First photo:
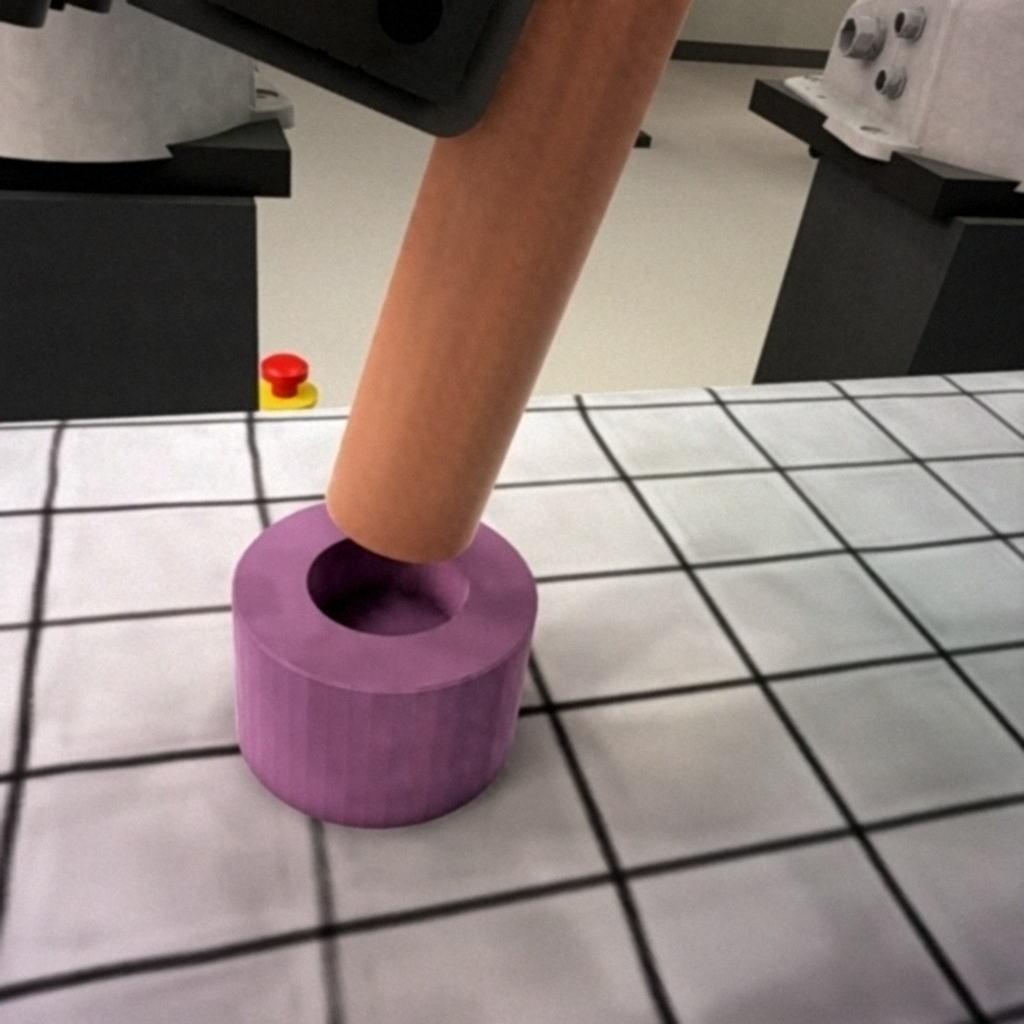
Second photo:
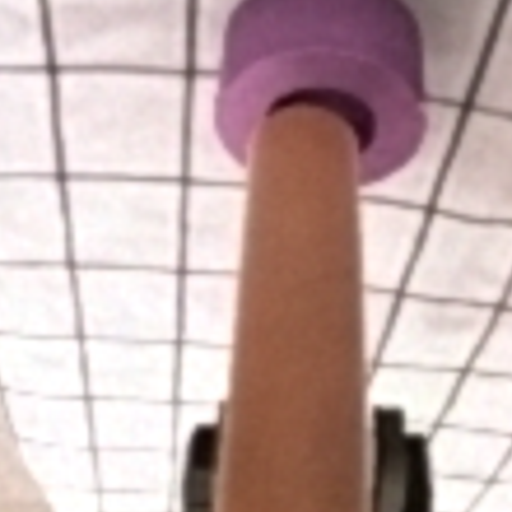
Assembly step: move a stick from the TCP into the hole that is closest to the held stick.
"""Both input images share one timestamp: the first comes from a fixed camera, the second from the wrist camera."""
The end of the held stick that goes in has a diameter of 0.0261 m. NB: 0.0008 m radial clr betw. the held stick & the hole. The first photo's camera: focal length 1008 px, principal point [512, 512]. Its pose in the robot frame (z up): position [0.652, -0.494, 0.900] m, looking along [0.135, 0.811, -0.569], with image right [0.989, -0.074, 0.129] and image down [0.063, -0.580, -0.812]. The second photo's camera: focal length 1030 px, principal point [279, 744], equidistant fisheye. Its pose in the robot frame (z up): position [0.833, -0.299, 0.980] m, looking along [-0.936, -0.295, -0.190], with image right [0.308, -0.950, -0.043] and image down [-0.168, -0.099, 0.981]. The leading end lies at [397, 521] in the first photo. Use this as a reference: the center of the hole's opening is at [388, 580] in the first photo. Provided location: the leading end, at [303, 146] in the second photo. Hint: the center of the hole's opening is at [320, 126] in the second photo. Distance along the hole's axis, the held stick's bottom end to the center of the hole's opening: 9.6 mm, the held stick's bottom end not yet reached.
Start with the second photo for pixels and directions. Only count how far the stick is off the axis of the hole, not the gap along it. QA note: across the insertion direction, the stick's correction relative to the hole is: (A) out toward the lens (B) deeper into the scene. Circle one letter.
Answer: B
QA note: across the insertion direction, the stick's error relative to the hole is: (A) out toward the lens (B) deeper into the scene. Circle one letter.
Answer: A
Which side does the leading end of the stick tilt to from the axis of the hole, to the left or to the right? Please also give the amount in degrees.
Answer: 0°
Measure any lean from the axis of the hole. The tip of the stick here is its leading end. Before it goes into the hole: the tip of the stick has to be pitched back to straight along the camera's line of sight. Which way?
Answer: Toward the lens
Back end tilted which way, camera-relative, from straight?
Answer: Toward the camera.
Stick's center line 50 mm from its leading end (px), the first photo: [495, 245]
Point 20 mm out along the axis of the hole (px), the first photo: [396, 484]
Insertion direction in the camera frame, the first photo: [-0.13, 0.81, 0.57]
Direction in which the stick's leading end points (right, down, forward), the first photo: [-0.34, 0.81, 0.47]
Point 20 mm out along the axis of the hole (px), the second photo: [318, 183]
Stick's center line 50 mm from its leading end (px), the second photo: [298, 272]
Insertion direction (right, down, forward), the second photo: [0.04, -0.98, 0.19]
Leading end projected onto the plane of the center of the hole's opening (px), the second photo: [304, 120]
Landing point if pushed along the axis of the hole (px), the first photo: [394, 565]
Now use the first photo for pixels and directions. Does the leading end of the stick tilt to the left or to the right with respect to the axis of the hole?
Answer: Left
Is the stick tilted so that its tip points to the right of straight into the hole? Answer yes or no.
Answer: no
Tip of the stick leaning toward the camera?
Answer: Yes
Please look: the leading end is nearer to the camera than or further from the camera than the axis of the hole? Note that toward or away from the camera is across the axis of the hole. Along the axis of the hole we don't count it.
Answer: Further
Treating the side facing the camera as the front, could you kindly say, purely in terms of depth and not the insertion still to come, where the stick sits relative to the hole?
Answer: Behind it
